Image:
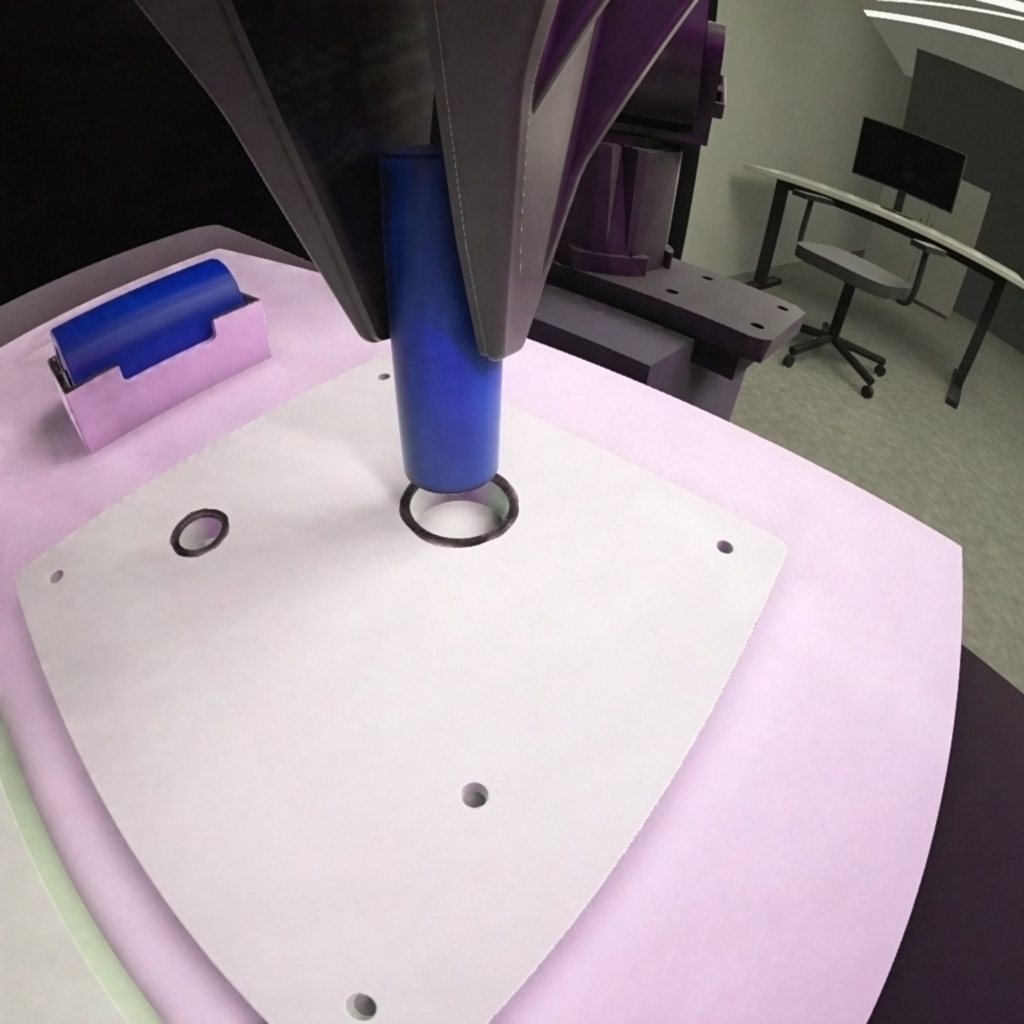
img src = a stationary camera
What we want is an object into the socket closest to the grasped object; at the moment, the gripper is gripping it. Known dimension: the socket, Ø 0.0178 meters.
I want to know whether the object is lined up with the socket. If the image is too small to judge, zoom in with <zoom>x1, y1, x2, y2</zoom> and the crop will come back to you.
<zoom>190, 60, 750, 620</zoom>
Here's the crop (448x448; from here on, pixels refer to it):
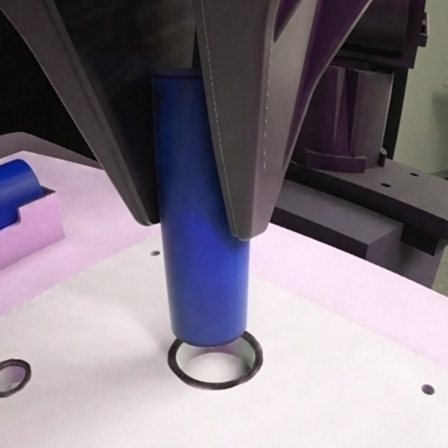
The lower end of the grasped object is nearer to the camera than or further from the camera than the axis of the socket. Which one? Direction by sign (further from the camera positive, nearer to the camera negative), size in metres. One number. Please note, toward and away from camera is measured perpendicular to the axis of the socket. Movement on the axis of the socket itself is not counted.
-0.0017
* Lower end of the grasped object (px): (208, 323)
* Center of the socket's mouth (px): (215, 353)
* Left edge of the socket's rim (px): (175, 354)
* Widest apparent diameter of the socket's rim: 79 px
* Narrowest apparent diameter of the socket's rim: 54 px
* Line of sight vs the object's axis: 50.9°
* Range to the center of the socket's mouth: 9.7 cm
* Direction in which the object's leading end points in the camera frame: [-0.04, 0.72, 0.70]
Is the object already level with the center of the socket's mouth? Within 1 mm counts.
No
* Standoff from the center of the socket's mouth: 0.0101 m
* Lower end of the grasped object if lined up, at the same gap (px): (215, 318)
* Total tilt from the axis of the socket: 1.1°
